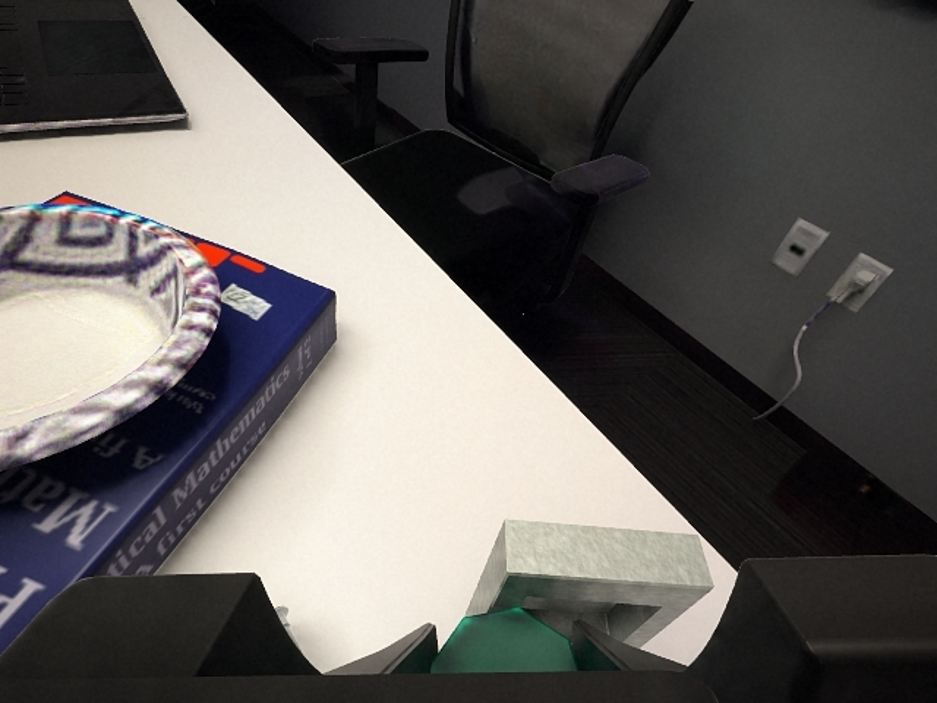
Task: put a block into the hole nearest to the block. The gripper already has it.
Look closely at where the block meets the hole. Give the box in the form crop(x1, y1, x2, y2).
crop(260, 223, 740, 703)
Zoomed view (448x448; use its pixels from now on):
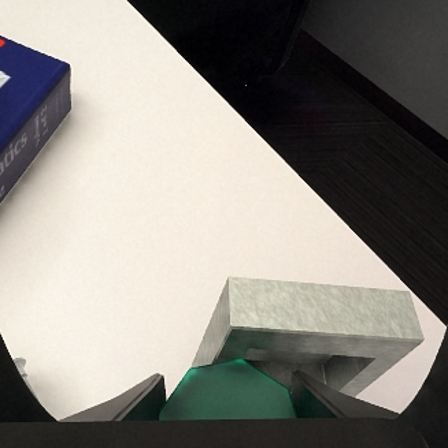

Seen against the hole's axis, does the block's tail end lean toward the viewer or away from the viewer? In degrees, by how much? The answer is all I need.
6° toward

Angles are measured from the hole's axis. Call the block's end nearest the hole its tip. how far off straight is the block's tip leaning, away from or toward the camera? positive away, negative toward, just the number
+6°
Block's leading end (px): (219, 391)

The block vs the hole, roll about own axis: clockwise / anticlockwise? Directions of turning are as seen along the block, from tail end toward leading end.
Anticlockwise

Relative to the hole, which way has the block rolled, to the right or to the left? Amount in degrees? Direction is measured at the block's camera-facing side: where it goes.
13° left
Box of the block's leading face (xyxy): [184, 355, 249, 422]
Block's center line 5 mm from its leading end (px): (222, 408)
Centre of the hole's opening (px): (293, 376)
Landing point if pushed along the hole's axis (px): (219, 378)

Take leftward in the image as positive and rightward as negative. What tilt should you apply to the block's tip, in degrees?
-10°

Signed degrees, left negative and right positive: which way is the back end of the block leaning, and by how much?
+10°

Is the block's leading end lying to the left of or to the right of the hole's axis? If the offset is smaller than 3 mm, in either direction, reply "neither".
Left

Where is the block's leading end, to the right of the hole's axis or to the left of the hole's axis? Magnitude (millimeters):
24 mm left
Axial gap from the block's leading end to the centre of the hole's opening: 4 mm
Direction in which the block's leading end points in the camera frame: [-0.15, -0.61, 0.78]
